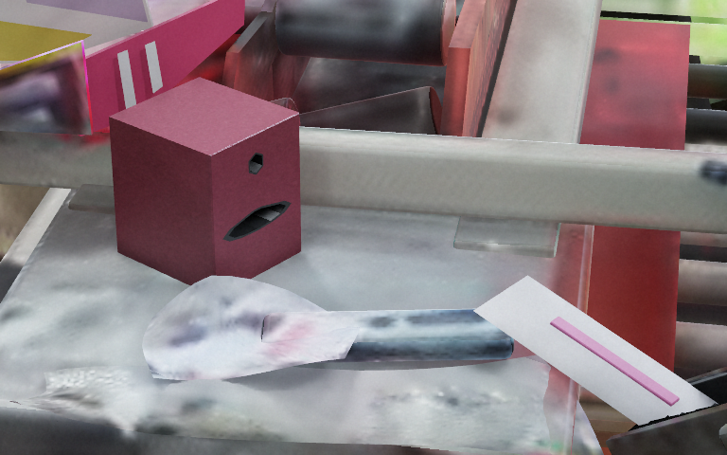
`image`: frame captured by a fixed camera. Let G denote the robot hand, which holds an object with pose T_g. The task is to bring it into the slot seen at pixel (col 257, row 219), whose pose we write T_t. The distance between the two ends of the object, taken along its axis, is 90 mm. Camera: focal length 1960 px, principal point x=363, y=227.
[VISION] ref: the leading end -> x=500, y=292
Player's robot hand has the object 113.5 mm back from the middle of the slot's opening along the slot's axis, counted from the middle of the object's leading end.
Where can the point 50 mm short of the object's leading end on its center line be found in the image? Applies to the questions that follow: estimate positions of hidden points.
x=623, y=376
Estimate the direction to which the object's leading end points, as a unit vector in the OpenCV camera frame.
[-0.74, -0.51, 0.43]
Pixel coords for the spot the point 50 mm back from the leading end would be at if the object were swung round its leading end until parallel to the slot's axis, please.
x=630, y=343
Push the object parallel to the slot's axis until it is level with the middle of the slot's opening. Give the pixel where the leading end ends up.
x=245, y=191
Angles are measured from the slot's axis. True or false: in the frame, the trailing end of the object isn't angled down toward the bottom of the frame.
False
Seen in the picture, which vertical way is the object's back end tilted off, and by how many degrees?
Down, 12°
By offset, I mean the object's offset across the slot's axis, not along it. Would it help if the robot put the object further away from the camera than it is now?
Yes
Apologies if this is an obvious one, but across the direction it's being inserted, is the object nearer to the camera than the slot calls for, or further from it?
nearer
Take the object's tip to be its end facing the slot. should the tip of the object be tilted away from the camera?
yes
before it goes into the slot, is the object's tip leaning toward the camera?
yes
